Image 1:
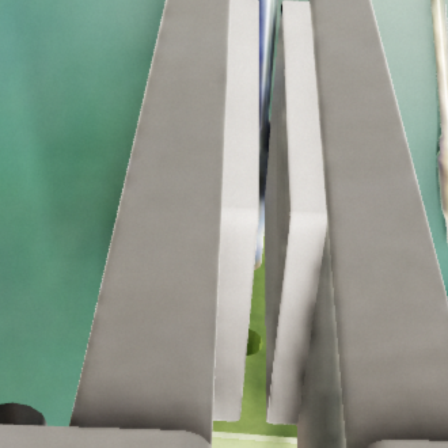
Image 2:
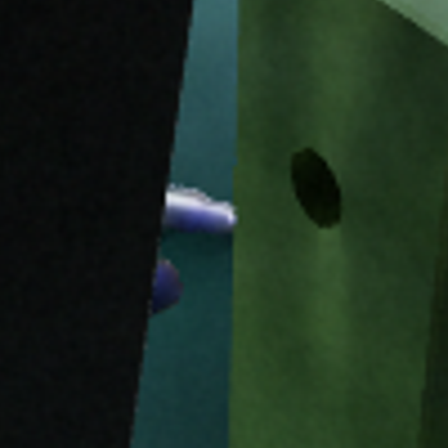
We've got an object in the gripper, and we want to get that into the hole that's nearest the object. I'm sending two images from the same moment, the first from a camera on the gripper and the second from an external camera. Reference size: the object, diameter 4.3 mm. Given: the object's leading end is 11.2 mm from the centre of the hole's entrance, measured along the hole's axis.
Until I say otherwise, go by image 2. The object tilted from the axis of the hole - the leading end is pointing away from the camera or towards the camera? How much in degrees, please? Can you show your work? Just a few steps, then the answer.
Leading end at [170, 279]
10 mm back along its center line: [28, 343]
If it were straight, that would be at [22, 341]
The difference has a component of 4.6 px towards the camera
At about 5.94 px/mm, that's 4.6 / 5.94 = 0.8 mm
Its tail end leans asin(0.8 / 10) = 5° that way, so its leading end points away from the camera
So: 5° away
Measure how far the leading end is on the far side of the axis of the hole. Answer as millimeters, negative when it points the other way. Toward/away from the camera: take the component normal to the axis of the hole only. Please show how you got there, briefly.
Image 2: leading end at [170, 279], hole at [315, 188]
Image 1: leading end at [249, 264], hole at [242, 341]
Let g be the gap along the axis, d the offset away from image 2's camera, and s the offset downward in image 2
s ≈ 1.8 mm
In image 2 it looks 10.2 mm out along the axis: 0.86 g + 0.5 d = 10.2
In image 1 it looks -0.8 mm across the axis (right is positive): 0.65 d - 0.76 s = -0.8
Solving: g = 11.4 mm, d = 0.9 mm
So: 0.9
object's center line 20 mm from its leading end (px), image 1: [258, 134]
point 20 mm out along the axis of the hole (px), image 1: [262, 218]
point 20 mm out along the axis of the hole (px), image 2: [35, 302]
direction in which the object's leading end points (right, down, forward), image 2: [0.77, -0.28, 0.57]
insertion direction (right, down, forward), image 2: [0.81, -0.28, 0.51]
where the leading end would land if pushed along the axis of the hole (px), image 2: [320, 217]
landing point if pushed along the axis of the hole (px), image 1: [238, 331]
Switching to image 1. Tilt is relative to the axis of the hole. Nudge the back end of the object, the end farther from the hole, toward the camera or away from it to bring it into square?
Away from it
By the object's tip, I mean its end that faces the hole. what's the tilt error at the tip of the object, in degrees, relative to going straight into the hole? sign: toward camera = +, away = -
-3°
